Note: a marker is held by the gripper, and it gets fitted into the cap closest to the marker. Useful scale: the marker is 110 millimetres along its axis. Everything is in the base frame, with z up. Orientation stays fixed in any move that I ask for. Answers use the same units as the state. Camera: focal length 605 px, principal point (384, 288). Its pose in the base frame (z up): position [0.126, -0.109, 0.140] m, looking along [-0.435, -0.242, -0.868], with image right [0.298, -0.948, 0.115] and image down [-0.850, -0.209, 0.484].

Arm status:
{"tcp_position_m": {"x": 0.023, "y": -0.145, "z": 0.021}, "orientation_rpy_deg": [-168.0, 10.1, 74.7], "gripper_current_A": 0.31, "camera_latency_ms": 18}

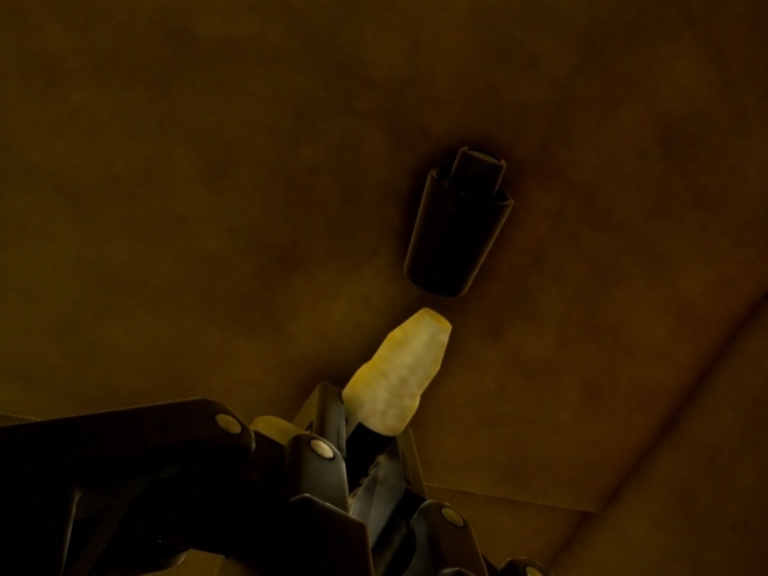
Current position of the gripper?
{"x": 0.023, "y": -0.145, "z": 0.021}
